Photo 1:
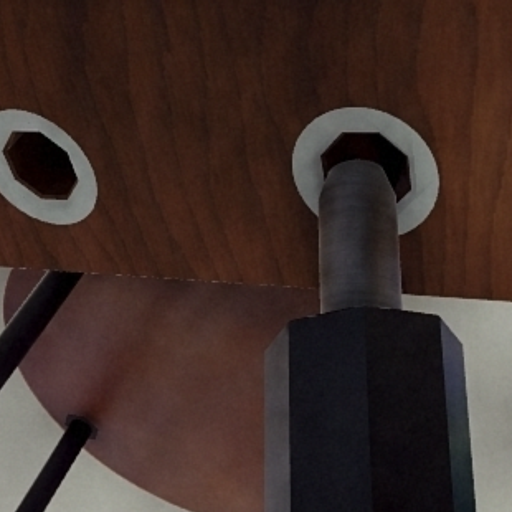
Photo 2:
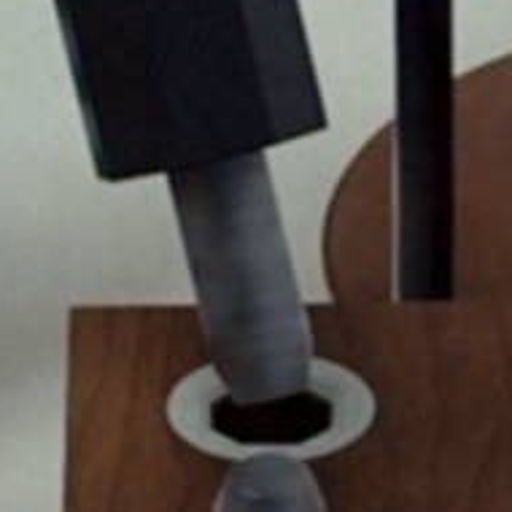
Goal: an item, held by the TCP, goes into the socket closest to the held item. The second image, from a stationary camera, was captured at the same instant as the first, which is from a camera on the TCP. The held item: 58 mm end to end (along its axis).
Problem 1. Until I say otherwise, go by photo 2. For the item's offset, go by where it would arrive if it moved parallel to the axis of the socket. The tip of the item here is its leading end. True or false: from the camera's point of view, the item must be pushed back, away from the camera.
True

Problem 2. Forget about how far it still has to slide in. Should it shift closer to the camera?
No

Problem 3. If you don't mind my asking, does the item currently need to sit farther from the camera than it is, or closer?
farther

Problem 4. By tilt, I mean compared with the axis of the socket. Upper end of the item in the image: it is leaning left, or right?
left

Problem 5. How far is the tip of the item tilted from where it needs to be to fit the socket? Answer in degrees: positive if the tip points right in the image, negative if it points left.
+13°

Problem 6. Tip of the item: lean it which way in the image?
Left

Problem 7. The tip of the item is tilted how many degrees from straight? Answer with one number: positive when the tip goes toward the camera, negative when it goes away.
+26°

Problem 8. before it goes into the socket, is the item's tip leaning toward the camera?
yes
